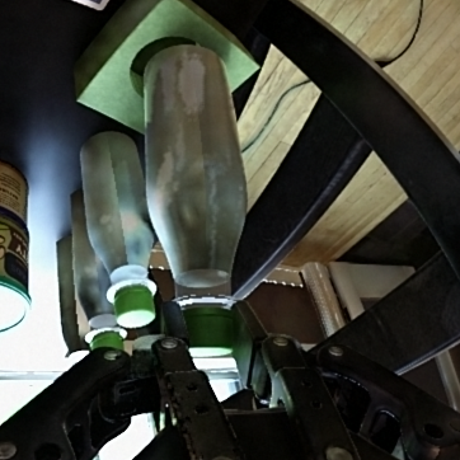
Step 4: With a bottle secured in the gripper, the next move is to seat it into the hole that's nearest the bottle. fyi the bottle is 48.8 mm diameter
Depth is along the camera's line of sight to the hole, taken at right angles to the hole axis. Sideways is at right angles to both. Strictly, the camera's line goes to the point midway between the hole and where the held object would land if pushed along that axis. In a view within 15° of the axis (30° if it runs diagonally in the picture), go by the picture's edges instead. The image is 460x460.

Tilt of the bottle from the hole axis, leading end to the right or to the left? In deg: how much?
Right, 13°
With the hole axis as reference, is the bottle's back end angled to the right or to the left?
Left
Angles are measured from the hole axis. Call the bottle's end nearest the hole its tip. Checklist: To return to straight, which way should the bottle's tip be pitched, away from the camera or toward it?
The tip should be pitched 8° away from the camera.
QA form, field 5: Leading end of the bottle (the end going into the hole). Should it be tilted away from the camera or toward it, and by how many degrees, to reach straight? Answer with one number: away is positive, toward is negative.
8°
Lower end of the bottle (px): [185, 75]
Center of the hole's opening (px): [170, 72]
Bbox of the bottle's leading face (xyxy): [144, 44, 226, 102]
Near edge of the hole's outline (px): [153, 40]
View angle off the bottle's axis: 42°
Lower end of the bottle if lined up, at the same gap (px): [173, 77]
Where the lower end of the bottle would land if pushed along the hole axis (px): [182, 70]
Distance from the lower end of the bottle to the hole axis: 7 mm
